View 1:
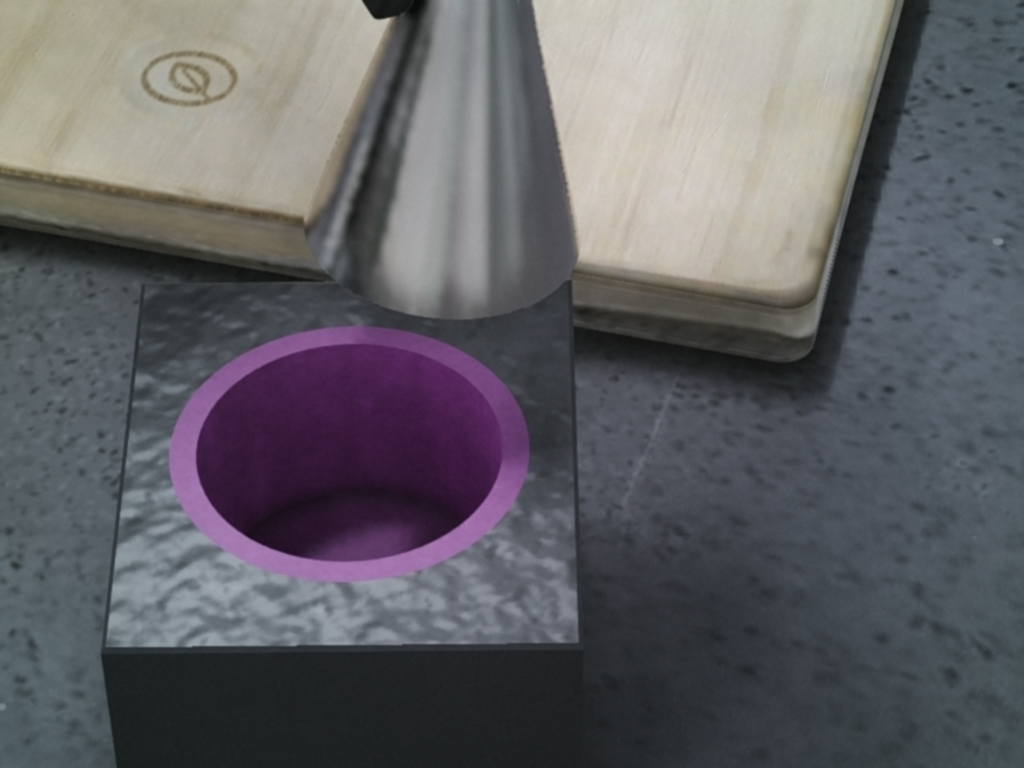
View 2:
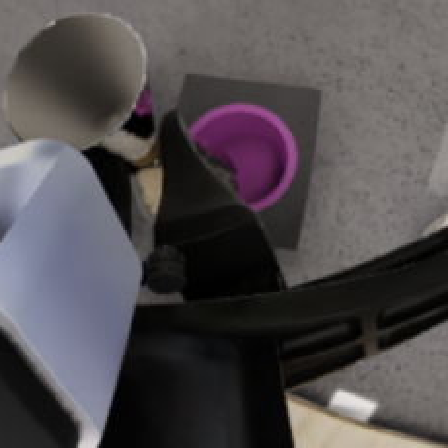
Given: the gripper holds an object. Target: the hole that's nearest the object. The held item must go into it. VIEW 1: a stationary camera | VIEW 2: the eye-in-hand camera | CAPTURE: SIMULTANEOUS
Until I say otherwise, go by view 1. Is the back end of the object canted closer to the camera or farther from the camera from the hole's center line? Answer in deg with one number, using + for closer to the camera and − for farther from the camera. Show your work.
If it were straight, the object would be seen about 49° from end-on
It's seen about 52° from end-on
Its back end leans 52 - 49 = 3° farther from the camera, so its lower end points closer to the camera
=> -3
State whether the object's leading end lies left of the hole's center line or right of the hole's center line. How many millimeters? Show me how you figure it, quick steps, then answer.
Lower end at [442, 232], hole at [349, 449]
Gap along the axis ≈ 25.2 mm
Pushed straight in, it lands at [445, 340]
Its miss has a component of 100.2 px right
Scale that way ≈ 5.83 px/mm
Offset = 100.2 / 5.83 = 17.2 mm
=> 17.2 mm right
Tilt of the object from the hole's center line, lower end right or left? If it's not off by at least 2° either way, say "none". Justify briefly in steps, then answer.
Lower end at [442, 232]
30 mm back along its center line: [458, 87]
If it were straight, that would be at [438, 94]
The difference has a component of 19.9 px right
At about 6.13 px/mm, that's 19.9 / 6.13 = 3.2 mm
Its back end leans asin(3.2 / 30) = 6° that way, so its lower end points left
=> Left
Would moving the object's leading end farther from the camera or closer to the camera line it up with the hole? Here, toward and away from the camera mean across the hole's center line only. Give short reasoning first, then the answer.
View 1: lower end at [442, 232], hole at [349, 449]
View 2: lower end at [186, 187], hole at [237, 157]
Let g be the gap along the axis, d the offset away from view 1's camera, and s the offset to the right in view 1
s ≈ 17.2 mm
In view 1 it looks 35.7 mm out along the axis: 0.71 g + 0.71 d - 0.02 s = 35.7
In view 2 it looks -9.5 mm out along the axis: 0.34 g - 0.89 d + 0.29 s = -9.5
Solving: g = 25.0 mm, d = 25.8 mm
=> Closer
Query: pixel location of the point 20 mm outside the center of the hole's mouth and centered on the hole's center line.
[344, 363]
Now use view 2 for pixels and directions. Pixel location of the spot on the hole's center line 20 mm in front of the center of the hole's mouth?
[234, 143]
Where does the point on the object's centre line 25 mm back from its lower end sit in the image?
[170, 172]
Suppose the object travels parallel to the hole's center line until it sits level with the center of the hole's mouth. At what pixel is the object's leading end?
[193, 200]
